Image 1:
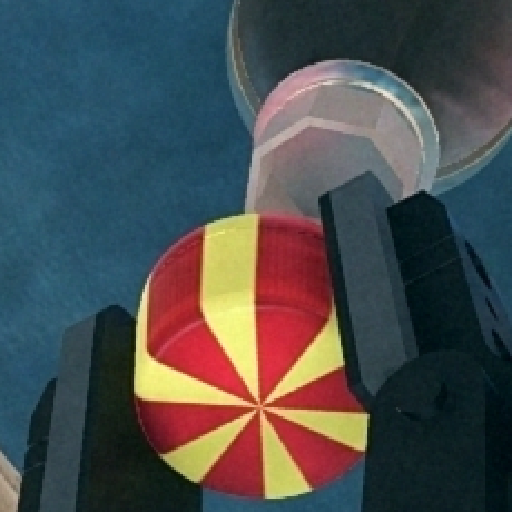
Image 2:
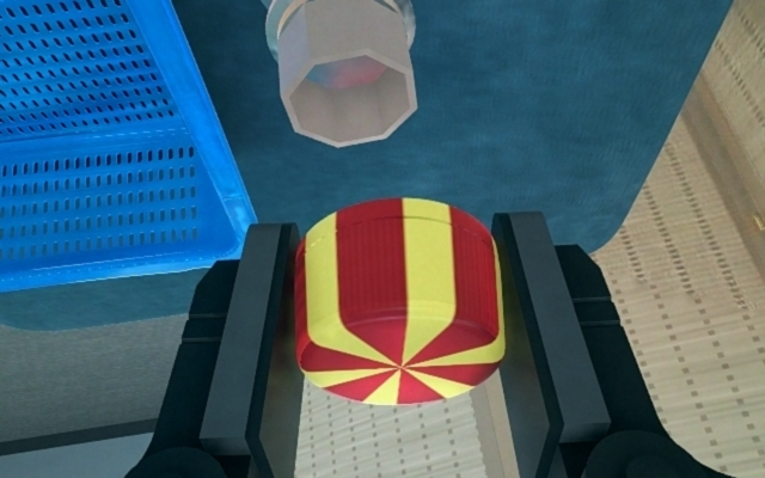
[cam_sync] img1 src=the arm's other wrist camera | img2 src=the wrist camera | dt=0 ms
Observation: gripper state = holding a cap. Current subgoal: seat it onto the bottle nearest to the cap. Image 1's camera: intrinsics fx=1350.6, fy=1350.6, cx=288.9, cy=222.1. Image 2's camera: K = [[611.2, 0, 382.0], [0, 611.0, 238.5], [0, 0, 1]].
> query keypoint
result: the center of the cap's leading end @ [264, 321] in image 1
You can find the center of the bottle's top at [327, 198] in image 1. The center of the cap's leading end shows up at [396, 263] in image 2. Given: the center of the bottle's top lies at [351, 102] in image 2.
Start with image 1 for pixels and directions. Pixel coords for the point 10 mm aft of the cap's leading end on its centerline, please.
[262, 367]
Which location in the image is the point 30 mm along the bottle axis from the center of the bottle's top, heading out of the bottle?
[294, 290]
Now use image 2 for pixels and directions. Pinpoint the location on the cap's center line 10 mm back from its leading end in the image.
[398, 318]
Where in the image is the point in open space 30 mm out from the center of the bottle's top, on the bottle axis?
[370, 239]
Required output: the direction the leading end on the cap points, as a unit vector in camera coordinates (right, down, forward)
[-0.03, -0.79, 0.62]
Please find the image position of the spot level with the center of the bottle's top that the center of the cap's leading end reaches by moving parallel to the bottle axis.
[370, 99]
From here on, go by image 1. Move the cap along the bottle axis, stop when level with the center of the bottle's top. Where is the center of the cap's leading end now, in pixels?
[308, 209]
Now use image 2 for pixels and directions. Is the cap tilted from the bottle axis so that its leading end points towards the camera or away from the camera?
away
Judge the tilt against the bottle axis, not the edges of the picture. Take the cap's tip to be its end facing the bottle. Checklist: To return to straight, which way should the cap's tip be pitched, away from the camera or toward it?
The tip should be pitched 8° toward the camera.
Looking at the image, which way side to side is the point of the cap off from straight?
Right
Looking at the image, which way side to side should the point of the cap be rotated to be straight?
Left
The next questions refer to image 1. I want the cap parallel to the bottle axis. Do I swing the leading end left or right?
right
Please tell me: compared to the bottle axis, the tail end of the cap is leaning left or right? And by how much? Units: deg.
10° right
